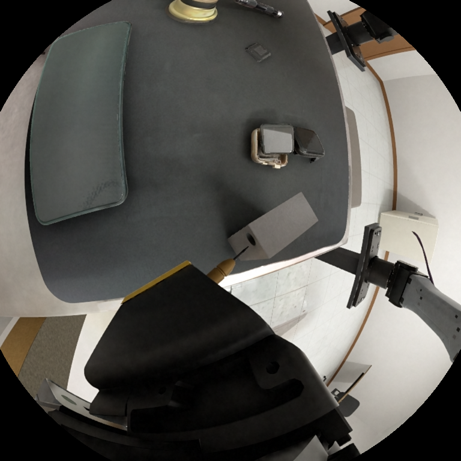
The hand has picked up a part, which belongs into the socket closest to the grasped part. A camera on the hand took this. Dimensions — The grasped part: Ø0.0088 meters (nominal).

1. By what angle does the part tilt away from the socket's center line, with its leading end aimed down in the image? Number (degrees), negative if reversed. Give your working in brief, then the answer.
Leading end at [248, 246]
20 mm back along its center line: [225, 267]
If it were straight, that would be at [222, 263]
The difference has a component of 5.1 px down in the image
At about 1.66 px/mm, that's 5.1 / 1.66 = 3.1 mm
Its tail end leans asin(3.1 / 20) = 9° that way, so its leading end points up in the image
So: -9

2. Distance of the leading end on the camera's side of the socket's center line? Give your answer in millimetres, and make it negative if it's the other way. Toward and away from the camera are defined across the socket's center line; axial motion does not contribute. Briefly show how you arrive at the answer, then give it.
Leading end at [248, 246], socket at [250, 239]
Gap along the axis ≈ 3.1 mm
Pushed straight in, it lands at [252, 243]
Its miss has a component of 1.1 px away from the camera
Scale that way ≈ 0.55 px/mm
Offset = 1.1 / 0.55 = 2.0 mm
So: -2.0

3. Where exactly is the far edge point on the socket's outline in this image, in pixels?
[248, 240]

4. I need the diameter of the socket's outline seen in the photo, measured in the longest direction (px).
15 px

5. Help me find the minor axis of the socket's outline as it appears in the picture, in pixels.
5 px

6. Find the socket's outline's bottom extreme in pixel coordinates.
[254, 245]

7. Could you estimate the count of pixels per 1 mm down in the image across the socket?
1.6

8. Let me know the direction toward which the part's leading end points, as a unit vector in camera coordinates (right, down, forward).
[0.71, -0.59, 0.38]

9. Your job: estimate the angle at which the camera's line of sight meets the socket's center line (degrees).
70°
